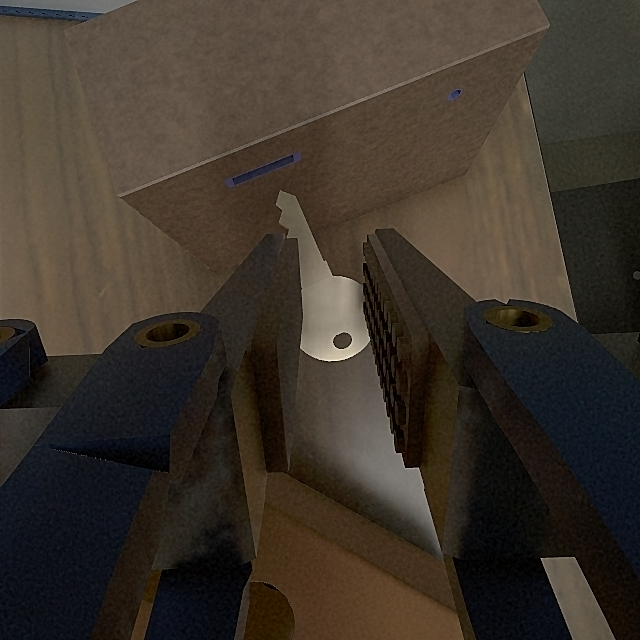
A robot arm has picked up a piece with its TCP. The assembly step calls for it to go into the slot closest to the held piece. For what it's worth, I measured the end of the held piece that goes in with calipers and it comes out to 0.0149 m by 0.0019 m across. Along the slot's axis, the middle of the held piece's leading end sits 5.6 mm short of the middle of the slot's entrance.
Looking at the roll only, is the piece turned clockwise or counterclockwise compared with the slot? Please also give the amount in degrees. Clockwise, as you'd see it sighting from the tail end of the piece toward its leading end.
clockwise, 1°

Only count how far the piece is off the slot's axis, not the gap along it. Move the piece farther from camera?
No

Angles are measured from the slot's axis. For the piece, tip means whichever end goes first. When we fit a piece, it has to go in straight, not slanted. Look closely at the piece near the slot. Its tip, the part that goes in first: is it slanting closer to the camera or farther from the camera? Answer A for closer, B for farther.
A

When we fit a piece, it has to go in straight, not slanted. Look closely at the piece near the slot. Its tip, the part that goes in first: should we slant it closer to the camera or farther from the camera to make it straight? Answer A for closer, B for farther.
B

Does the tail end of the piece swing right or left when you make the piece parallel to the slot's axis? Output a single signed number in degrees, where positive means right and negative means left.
-1
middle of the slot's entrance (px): (263, 170)
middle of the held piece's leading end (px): (281, 191)
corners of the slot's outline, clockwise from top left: (231, 178), (292, 154), (294, 161), (234, 185)
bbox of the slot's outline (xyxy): [231, 154, 294, 185]
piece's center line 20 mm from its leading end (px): (310, 263)
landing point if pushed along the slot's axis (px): (273, 172)
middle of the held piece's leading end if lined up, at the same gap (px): (270, 189)
